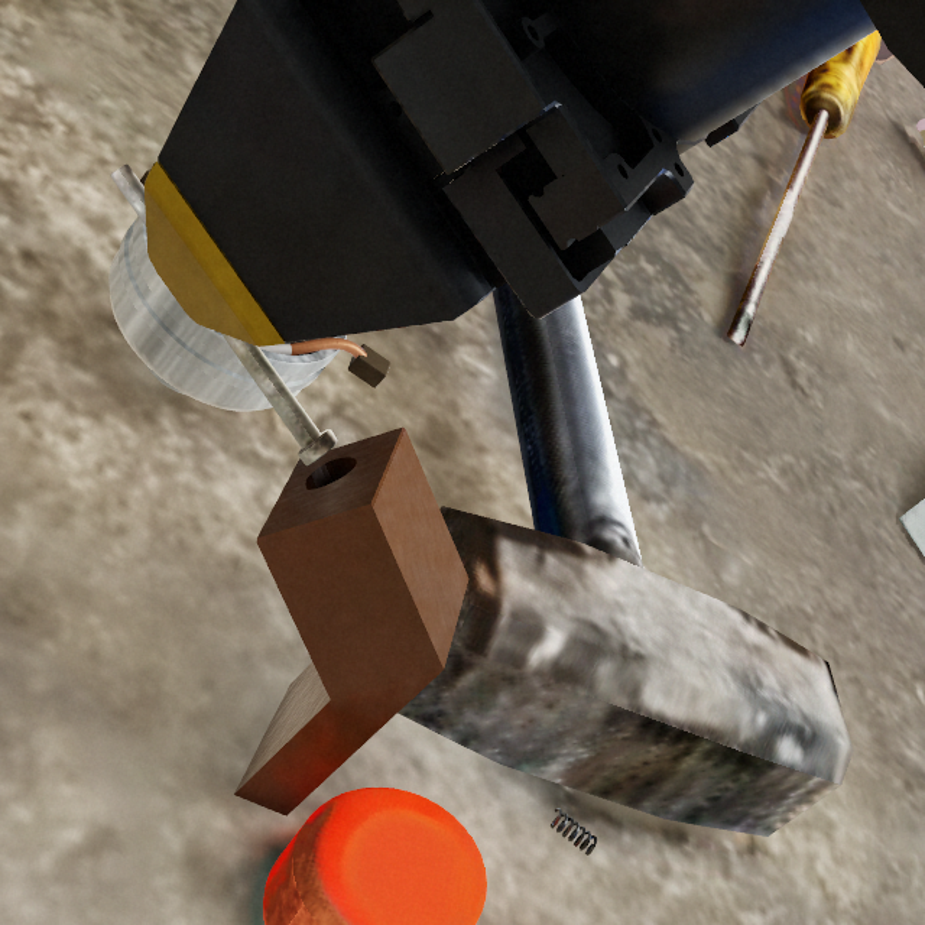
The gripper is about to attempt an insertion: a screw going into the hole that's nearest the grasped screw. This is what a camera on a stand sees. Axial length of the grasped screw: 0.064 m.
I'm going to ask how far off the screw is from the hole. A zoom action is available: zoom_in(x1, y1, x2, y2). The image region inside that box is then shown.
zoom_in(200, 270, 450, 520)
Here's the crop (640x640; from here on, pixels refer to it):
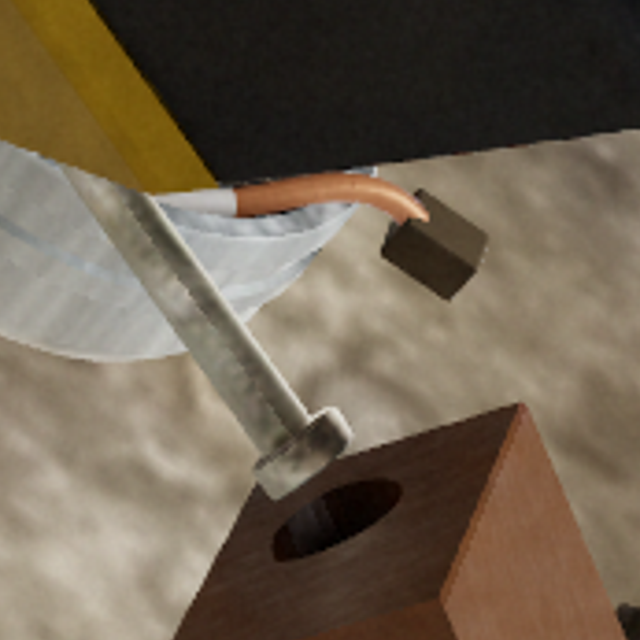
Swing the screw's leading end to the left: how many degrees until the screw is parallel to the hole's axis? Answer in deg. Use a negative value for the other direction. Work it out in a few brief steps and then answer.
Leading end at (316, 468)
20 mm back along its center line: (157, 246)
If it were straight, that would be at (209, 226)
The difference has a component of 55.7 px to the left
At about 13.85 px/mm, that's 55.7 / 13.85 = 4.0 mm
Its rear end leans asin(4.0 / 20) = 12° that way, so its leading end points to the right
So: +12
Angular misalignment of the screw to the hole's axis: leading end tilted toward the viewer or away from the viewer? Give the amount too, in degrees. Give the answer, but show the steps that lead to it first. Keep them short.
If it were straight, the screw would be seen about 72° from end-on
It's seen about 84° from end-on
Its rear end leans 84 - 72 = 12° away from the viewer, so its leading end points toward the viewer
So: 12 deg toward
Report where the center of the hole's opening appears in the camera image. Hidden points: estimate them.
(337, 516)
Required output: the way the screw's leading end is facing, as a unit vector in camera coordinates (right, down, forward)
[0.57, 0.81, 0.16]
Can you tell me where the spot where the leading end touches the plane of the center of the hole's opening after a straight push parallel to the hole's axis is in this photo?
(338, 516)
